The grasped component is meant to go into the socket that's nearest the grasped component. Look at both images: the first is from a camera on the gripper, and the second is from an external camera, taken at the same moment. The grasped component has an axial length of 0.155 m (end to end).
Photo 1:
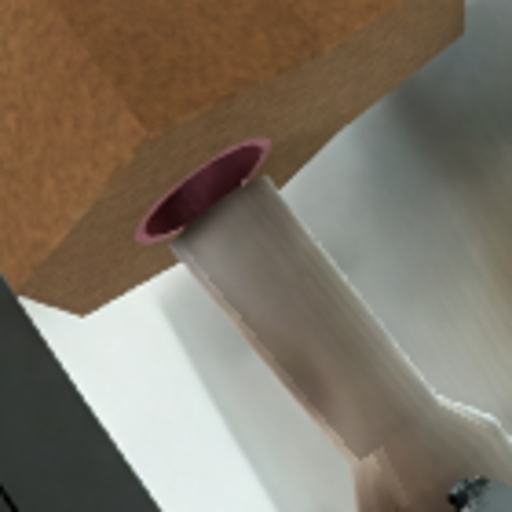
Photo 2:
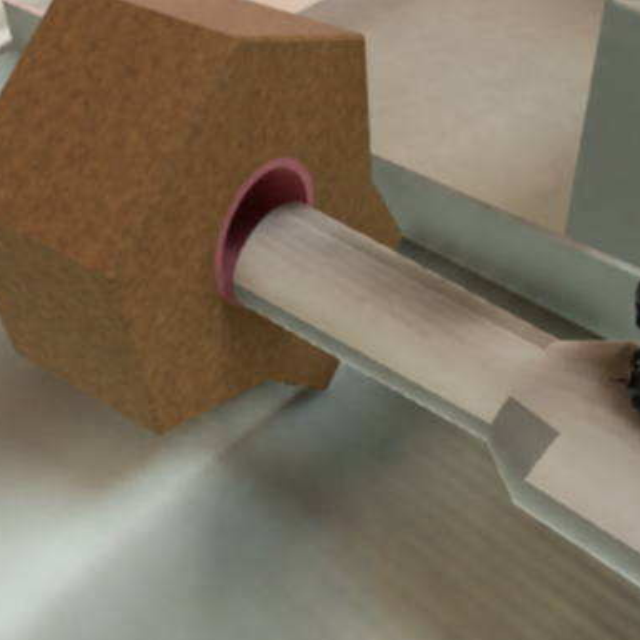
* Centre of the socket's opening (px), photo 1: [203, 191]
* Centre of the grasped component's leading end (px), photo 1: [216, 209]
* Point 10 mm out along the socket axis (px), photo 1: [245, 248]
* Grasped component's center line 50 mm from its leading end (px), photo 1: [431, 500]
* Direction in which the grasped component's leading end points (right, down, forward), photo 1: [-0.60, -0.80, 0.04]
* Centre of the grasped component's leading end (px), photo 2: [273, 253]
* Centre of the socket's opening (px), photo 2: [267, 231]
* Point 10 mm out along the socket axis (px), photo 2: [327, 257]
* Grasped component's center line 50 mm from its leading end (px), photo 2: [606, 444]
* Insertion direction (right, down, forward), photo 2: [-0.82, -0.35, 0.45]
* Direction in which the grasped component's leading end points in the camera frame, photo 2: [-0.77, -0.43, 0.46]
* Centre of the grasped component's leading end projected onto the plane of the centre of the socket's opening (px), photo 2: [258, 246]
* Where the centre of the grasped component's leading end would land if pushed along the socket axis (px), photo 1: [206, 195]
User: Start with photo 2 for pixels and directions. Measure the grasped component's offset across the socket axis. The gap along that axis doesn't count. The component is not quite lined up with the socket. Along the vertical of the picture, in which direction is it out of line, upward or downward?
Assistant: Downward
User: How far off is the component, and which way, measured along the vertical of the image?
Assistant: 2 mm toward the bottom
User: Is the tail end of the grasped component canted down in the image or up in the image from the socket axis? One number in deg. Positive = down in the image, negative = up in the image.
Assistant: 5.3
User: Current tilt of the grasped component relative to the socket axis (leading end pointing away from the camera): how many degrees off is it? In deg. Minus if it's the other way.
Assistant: 1.0
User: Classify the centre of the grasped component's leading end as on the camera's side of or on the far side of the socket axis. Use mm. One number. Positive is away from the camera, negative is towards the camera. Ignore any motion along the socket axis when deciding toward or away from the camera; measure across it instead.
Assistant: 0
